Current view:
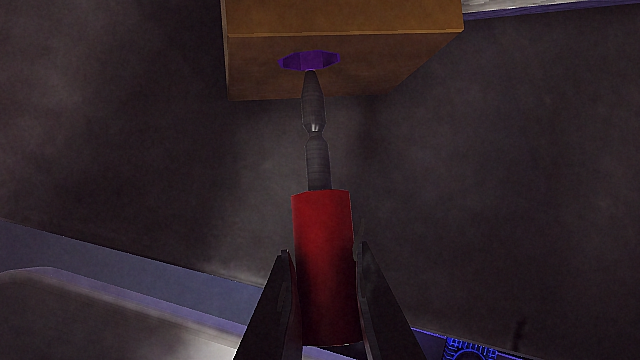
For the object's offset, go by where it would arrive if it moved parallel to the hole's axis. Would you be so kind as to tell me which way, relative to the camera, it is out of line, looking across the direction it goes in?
Toward the camera
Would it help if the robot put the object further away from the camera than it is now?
Yes
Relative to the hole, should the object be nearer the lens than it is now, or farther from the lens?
Farther
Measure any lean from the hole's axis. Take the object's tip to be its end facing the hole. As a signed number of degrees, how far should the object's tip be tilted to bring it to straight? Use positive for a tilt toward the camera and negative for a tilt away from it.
+7°
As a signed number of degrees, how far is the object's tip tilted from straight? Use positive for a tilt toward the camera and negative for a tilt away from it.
-7°
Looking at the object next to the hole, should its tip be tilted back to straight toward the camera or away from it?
Its tip should be tilted back toward the camera.
